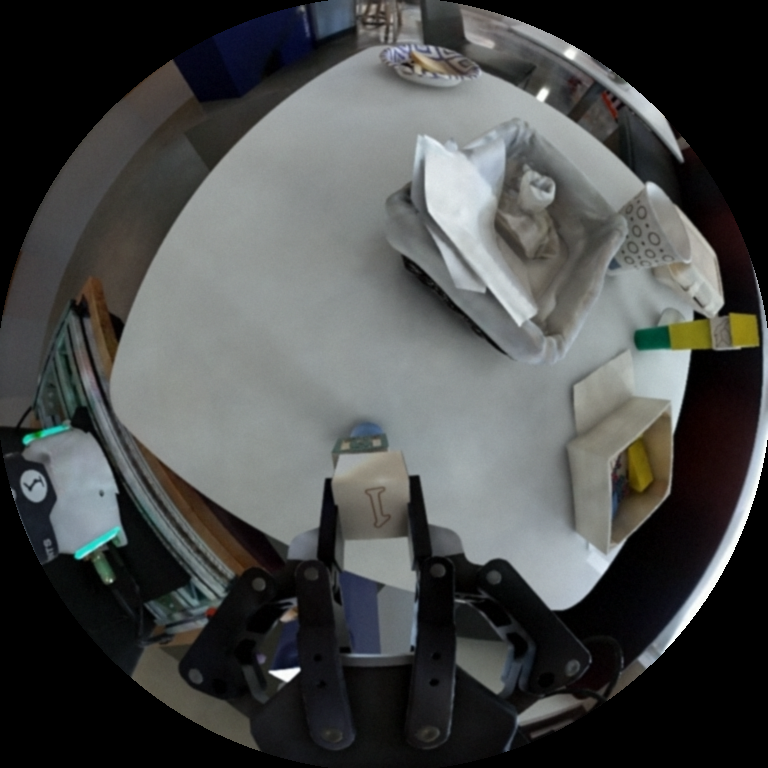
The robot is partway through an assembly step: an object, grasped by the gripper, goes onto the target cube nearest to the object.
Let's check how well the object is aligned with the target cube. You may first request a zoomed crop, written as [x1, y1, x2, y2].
[320, 400, 470, 550]
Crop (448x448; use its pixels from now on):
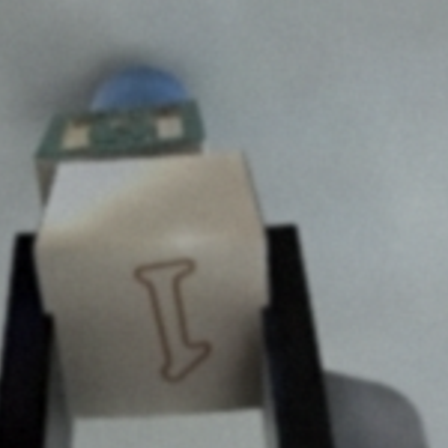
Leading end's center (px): (158, 236)
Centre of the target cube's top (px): (130, 230)
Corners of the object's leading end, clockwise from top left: (57, 160), (243, 148), (252, 303), (80, 313)
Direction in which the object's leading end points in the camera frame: [-0.02, -0.13, 0.99]
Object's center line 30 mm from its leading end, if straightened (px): (158, 319)
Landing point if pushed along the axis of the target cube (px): (158, 228)
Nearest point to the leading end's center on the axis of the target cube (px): (129, 238)

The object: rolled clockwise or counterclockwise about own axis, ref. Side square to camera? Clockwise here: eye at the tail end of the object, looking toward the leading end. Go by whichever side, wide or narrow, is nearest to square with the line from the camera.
Counterclockwise

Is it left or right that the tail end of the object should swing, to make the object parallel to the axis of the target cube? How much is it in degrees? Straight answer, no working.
Right, 1°

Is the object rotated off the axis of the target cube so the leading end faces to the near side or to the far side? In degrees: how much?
Near side, 6°

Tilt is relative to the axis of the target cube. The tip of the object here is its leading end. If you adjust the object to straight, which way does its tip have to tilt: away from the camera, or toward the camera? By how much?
Away from the camera, 6 degrees

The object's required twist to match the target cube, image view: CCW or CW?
CCW

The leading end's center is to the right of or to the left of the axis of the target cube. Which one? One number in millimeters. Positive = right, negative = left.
+4.8

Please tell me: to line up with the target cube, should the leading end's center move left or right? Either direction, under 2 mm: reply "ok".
Left
